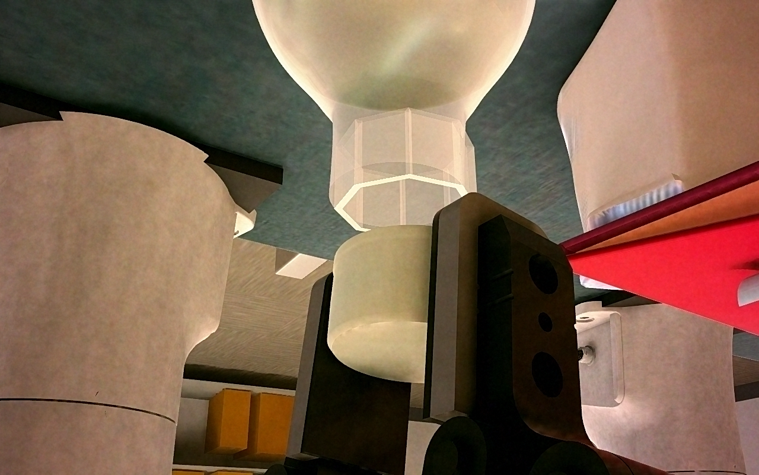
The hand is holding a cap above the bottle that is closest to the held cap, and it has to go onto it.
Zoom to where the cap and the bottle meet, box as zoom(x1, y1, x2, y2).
zoom(240, 110, 560, 430)
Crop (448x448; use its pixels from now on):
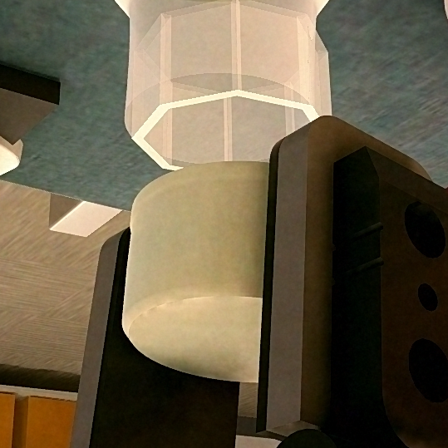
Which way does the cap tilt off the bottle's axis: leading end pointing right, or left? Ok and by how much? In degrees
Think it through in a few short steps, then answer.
Leading end at (249, 223)
10 mm back along its center line: (245, 292)
If it were straight, that would be at (251, 295)
The difference has a component of 5.6 px left
At about 7.79 px/mm, that's 5.6 / 7.79 = 0.7 mm
Its tail end leans asin(0.7 / 10) = 4° that way, so its leading end points right
Answer: 4° right
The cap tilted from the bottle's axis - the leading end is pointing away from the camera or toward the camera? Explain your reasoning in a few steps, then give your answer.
If it were straight, the cap would be seen about 68° from end-on
It's seen about 62° from end-on
Its tail end leans 68 - 62 = 6° toward the camera, so its leading end points away from the camera
Answer: away
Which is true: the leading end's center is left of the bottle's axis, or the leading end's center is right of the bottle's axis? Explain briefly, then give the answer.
Leading end at (249, 223), bottle at (232, 139)
Gap along the axis ≈ 9.2 mm
Pushed straight on, it lands at (248, 160)
Its miss has a component of 15.2 px right
Scale that way ≈ 7.49 px/mm
Offset = 15.2 / 7.49 = 2.0 mm
Answer: right
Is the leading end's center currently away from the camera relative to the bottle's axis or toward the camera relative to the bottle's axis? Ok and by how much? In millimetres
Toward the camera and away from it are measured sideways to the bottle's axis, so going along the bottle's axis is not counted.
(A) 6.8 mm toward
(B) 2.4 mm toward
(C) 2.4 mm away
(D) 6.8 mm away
D
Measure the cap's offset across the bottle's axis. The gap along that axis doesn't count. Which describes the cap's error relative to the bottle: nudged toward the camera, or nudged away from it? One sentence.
It's nudged away from the camera.
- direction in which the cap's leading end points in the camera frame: [0.08, -0.86, 0.50]
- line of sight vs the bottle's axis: 64°
